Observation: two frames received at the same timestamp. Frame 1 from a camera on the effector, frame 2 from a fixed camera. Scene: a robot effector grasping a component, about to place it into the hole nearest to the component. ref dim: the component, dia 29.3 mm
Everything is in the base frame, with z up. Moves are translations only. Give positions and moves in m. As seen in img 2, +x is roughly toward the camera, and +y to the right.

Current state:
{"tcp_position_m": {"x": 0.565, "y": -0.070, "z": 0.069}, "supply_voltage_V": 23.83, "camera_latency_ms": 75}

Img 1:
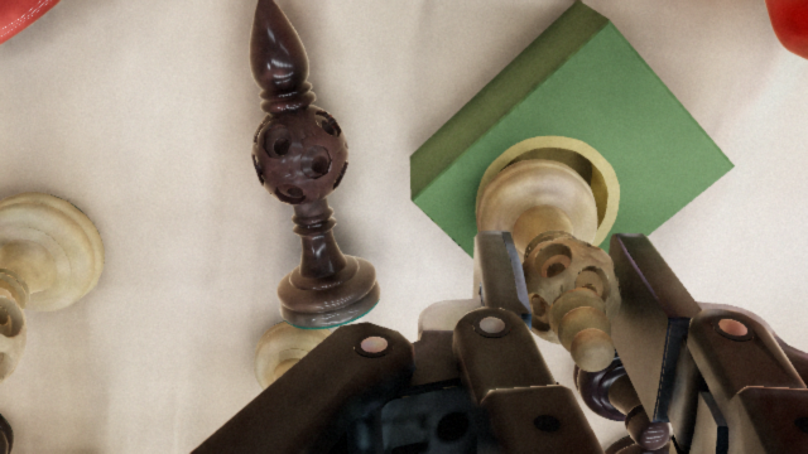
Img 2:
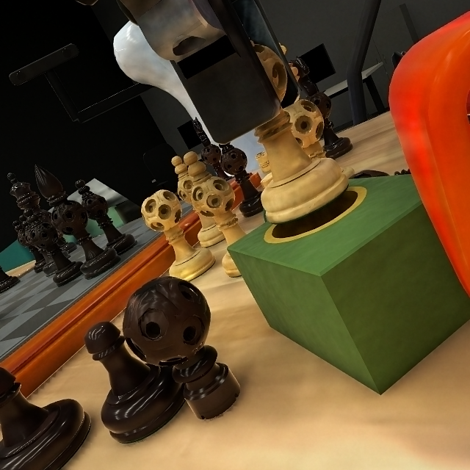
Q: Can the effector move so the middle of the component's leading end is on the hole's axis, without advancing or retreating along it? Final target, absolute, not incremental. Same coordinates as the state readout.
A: {"x": 0.569, "y": -0.070, "z": 0.069}
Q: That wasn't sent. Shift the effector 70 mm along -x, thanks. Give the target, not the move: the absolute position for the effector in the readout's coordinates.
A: {"x": 0.495, "y": -0.070, "z": 0.069}
